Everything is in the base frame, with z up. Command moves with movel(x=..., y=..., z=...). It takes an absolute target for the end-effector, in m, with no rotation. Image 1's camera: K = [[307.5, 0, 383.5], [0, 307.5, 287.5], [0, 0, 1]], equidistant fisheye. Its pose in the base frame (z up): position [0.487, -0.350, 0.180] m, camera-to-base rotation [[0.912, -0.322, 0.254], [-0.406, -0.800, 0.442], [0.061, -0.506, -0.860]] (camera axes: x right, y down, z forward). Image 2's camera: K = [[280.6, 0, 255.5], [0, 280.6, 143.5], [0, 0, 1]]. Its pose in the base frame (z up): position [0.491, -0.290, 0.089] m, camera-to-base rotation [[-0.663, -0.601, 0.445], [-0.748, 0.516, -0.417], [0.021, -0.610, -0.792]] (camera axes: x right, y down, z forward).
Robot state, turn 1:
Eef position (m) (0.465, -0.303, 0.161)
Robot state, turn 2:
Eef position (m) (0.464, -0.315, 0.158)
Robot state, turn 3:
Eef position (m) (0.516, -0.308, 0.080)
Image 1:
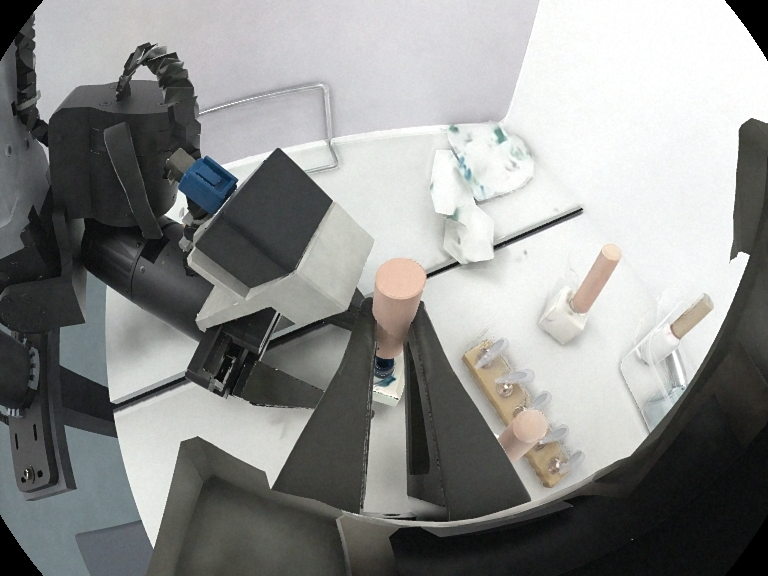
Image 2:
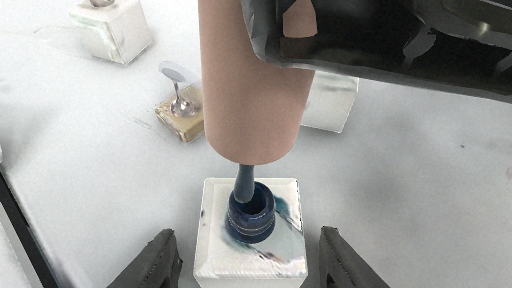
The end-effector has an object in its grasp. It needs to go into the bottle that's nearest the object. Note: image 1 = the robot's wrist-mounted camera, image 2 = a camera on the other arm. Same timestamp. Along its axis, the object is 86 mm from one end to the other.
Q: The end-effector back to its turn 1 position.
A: movel(x=0.465, y=-0.303, z=0.161)
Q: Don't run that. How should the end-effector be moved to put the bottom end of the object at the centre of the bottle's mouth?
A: movel(x=0.515, y=-0.310, z=0.078)
